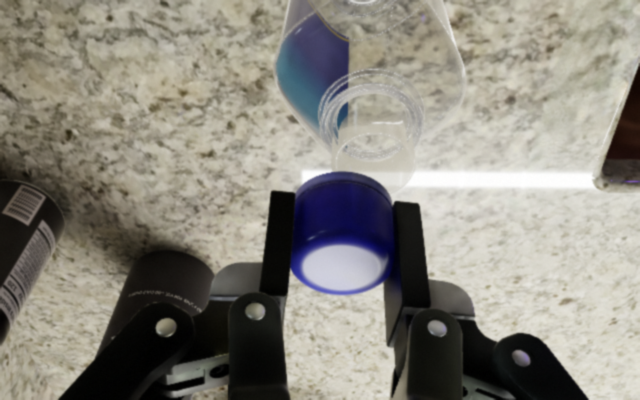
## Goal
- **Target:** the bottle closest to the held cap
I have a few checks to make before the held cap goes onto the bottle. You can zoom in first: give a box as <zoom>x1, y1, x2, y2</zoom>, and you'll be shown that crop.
<zoom>180, 80, 440, 340</zoom>
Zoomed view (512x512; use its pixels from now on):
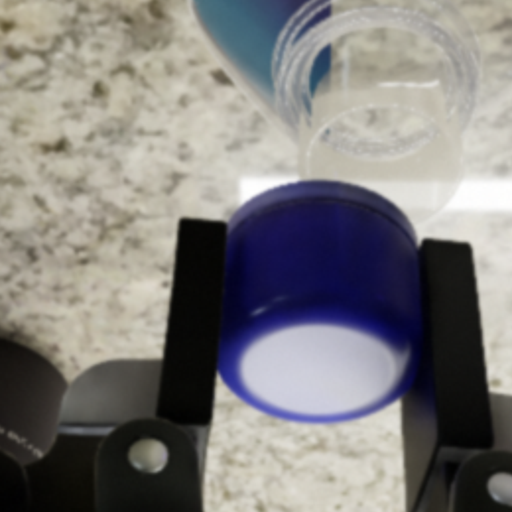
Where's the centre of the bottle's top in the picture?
[380, 167]
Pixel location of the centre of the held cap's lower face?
[319, 251]
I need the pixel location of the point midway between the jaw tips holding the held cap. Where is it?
[318, 273]
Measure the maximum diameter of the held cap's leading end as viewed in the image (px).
199 px
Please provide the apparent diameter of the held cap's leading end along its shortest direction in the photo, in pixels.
138 px
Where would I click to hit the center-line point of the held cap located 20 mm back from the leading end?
[318, 353]
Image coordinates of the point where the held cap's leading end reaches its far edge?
[321, 316]
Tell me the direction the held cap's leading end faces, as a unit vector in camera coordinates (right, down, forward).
[0.03, -0.71, 0.70]
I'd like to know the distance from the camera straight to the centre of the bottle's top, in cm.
17.4 cm
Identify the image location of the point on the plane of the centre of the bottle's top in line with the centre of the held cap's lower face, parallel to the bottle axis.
[319, 225]
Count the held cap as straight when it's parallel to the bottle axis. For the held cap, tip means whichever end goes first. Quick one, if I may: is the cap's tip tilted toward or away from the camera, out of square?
Toward
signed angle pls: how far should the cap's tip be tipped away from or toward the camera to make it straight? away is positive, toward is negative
+5°
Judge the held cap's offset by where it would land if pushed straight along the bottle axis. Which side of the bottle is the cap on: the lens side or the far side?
the far side
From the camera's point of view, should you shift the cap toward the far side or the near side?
The near side
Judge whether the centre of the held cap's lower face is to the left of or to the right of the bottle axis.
Left
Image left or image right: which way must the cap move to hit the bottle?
Image right
